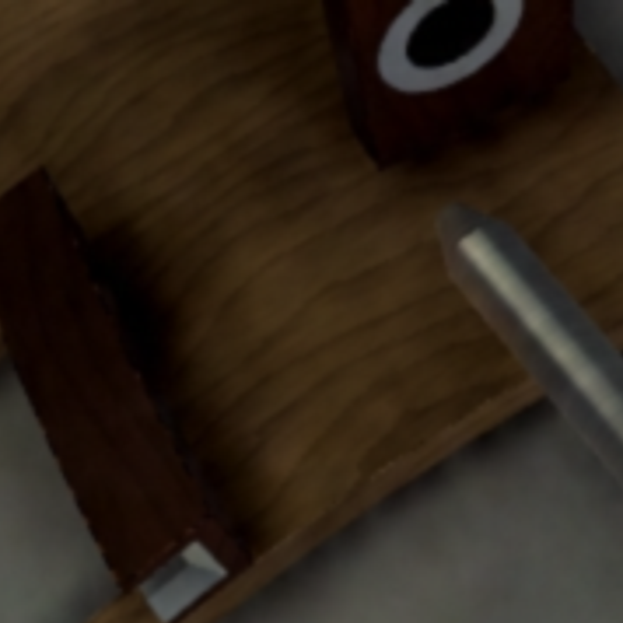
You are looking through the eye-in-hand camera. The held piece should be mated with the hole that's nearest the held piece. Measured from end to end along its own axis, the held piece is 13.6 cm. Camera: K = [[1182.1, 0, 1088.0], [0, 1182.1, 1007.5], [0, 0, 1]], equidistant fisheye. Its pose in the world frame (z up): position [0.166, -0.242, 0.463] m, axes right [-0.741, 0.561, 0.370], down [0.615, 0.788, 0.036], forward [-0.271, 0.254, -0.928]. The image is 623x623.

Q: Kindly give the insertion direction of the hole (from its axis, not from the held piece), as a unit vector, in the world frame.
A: [0.00, -1.00, 0.01]
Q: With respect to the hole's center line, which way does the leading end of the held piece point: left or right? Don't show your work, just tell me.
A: Left
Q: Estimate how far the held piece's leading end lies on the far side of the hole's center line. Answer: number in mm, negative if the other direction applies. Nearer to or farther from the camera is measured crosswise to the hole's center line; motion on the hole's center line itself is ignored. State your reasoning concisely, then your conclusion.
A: Leading end at [447, 212], hole at [450, 32]
Gap along the axis ≈ 31.0 mm
Pushed straight in, it lands at [350, 68]
Its miss has a component of 28.3 px to the near side
Scale that way ≈ 4.46 px/mm
Offset = 28.3 / 4.46 = 6.3 mm
=> -6.3
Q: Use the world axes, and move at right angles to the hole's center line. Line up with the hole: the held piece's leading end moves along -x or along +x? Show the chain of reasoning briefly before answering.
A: Move right ≈ 13.0 mm, along [-0.96, 0.00, 0.27]
Move to the far side ≈ 6.3 mm, along [-0.27, -0.01, -0.96]
x: 13.0 × -0.96 + 6.3 × -0.27 = -14.2 mm
=> -x
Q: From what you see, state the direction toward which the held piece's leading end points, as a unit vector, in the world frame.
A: [0.07, -1.00, -0.02]
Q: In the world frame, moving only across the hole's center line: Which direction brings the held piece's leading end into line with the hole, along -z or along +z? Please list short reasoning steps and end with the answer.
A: Move right ≈ 13.0 mm, along [-0.96, 0.00, 0.27]
Move to the far side ≈ 6.3 mm, along [-0.27, -0.01, -0.96]
z: 13.0 × 0.27 + 6.3 × -0.96 = -2.5 mm
=> -z
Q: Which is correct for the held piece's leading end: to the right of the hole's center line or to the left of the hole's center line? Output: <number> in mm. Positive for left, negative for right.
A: +13.0
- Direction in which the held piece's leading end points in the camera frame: [-0.62, -0.74, -0.26]
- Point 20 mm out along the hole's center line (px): [513, 117]
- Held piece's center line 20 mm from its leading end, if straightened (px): [523, 324]
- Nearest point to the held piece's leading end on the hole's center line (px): [552, 170]
